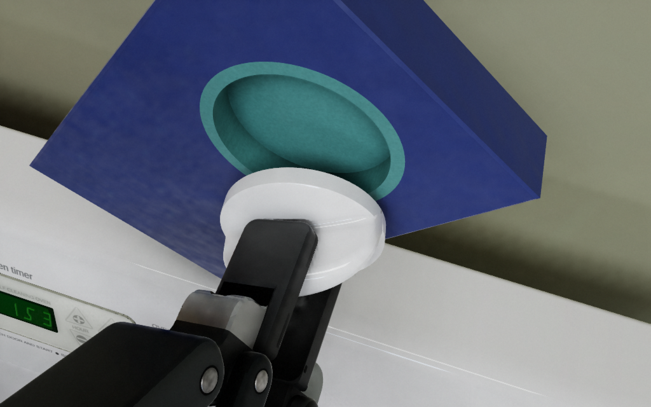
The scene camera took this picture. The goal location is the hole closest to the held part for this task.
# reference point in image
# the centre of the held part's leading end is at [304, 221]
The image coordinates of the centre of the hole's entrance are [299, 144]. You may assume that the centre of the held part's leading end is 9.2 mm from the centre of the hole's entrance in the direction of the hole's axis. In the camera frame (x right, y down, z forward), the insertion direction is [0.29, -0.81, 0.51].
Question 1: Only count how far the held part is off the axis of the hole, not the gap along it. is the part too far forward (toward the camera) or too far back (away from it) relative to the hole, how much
too far back, 24 mm
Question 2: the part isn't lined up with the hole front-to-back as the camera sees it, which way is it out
back, away from the camera
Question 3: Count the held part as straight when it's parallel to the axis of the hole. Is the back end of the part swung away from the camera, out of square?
No
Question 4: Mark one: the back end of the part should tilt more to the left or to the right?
left
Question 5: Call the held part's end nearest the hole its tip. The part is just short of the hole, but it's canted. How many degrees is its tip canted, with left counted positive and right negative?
+8°
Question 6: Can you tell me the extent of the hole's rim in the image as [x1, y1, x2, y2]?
[212, 74, 390, 199]
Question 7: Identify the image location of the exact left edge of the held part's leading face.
[224, 199]
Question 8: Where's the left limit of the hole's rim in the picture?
[212, 110]
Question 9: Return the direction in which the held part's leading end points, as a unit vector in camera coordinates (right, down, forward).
[0.13, -0.79, 0.60]
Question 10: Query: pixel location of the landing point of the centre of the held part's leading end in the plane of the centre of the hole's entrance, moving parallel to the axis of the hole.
[313, 197]
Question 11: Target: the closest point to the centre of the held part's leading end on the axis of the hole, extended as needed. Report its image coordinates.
[289, 170]
